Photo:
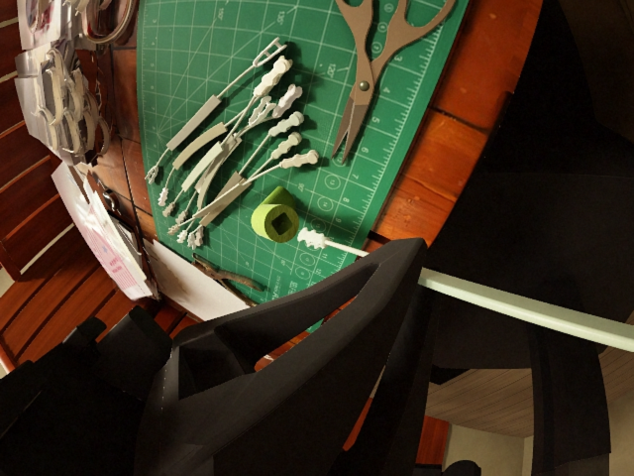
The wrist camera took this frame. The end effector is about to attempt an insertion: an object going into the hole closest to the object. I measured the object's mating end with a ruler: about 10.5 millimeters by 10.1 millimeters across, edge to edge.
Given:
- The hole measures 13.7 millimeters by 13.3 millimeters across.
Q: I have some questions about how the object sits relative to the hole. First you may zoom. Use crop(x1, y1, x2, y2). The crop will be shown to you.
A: crop(240, 180, 340, 280)
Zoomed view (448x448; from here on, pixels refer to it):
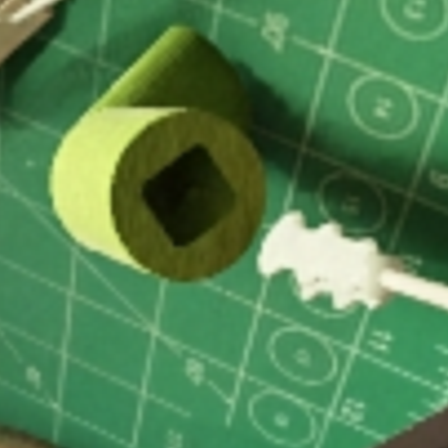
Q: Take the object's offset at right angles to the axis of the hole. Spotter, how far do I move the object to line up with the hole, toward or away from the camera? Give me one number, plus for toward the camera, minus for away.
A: +8 mm
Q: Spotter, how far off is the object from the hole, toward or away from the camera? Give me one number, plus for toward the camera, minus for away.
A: -8 mm
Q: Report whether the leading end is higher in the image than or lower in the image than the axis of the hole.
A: lower
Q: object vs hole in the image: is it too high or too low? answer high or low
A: low
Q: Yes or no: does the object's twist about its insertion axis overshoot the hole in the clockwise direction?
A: No
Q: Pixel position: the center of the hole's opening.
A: (190, 196)
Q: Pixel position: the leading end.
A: (291, 253)
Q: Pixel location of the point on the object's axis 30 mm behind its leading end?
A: (385, 281)
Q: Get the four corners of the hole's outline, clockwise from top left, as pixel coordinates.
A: (136, 188), (201, 139), (241, 204), (179, 253)
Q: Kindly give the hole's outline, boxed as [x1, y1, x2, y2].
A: [136, 139, 241, 253]
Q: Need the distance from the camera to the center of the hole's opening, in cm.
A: 20.5 cm
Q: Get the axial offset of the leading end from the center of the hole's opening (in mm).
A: 25 mm
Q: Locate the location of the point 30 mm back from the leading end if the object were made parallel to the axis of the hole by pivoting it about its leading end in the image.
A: (392, 281)
